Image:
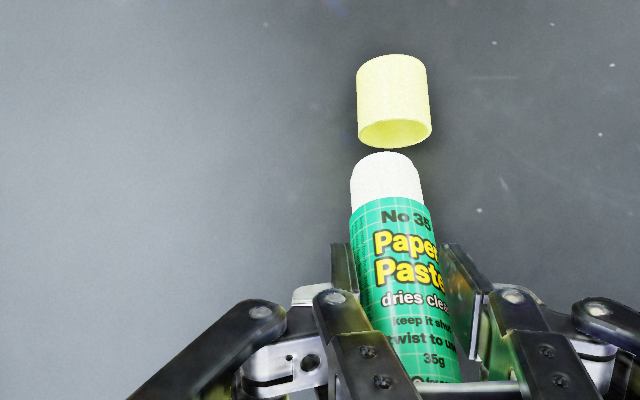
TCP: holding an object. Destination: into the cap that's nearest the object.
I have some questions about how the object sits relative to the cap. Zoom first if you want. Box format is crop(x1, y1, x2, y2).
crop(190, 10, 580, 400)
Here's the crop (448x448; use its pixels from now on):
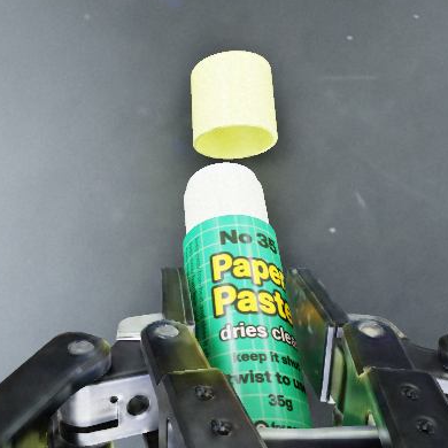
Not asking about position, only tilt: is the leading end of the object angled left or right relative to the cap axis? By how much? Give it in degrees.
Left, 3 deg
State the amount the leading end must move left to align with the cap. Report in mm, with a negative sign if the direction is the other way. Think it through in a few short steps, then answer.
Leading end at [221, 186], cap at [235, 142]
Gap along the axis ≈ 18.2 mm
Pushed straight in, it lands at [219, 138]
Its miss has a component of 15.5 px left
Scale that way ≈ 2.79 px/mm
Offset = 15.5 / 2.79 = 5.6 mm
Final answer: -5.6
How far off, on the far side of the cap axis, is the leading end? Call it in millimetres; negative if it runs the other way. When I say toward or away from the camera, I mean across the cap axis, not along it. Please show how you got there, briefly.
Leading end at [221, 186], cap at [235, 142]
Gap along the axis ≈ 18.2 mm
Pushed straight in, it lands at [219, 138]
Its miss has a component of 5.1 px closer to the camera
Scale that way ≈ 1.16 px/mm
Offset = 5.1 / 1.16 = 4.4 mm
Final answer: -4.4
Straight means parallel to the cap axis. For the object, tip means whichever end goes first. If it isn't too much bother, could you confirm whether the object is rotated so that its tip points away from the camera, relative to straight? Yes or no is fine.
Yes
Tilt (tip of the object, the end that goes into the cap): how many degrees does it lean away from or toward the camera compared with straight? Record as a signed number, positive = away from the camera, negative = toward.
21°
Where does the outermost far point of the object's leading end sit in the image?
[224, 208]
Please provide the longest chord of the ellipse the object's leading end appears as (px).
71 px
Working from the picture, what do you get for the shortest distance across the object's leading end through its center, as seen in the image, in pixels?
47 px
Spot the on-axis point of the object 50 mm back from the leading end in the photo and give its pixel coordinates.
[237, 313]
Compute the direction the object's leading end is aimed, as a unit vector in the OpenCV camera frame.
[-0.01, -0.78, 0.62]
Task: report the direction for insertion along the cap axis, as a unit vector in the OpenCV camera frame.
[-0.01, -0.96, 0.29]
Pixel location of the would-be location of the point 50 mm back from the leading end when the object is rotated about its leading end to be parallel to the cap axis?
[229, 331]
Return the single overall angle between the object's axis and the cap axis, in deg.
22 deg
